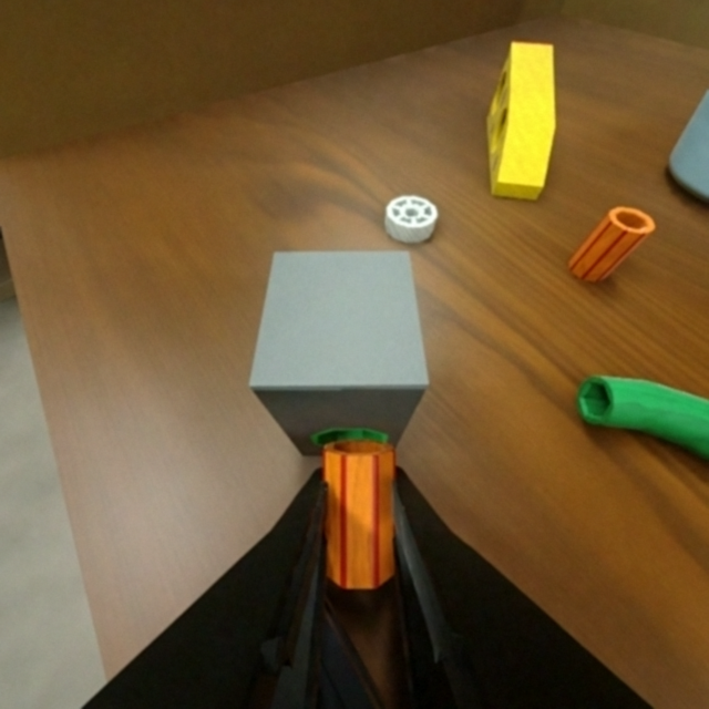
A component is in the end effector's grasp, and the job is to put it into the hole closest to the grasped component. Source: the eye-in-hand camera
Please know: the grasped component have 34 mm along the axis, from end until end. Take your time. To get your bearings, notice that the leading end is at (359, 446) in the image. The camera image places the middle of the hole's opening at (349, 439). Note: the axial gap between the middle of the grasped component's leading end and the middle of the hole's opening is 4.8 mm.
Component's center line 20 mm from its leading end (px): (359, 514)
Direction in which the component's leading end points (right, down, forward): [0.00, -1.00, 0.08]
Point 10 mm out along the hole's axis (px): (349, 470)
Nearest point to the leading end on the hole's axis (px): (349, 454)
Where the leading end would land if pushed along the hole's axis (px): (358, 431)
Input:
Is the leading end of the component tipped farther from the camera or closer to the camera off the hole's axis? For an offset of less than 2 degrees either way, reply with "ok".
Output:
Closer
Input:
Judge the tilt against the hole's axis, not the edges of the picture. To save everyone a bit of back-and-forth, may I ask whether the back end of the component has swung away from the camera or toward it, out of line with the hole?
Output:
Away
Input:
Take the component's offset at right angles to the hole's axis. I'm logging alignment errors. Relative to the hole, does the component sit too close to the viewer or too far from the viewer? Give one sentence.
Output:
It sits too close to the viewer.
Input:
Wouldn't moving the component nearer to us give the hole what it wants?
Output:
No
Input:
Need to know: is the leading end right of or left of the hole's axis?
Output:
Right
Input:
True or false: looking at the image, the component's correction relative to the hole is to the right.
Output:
False
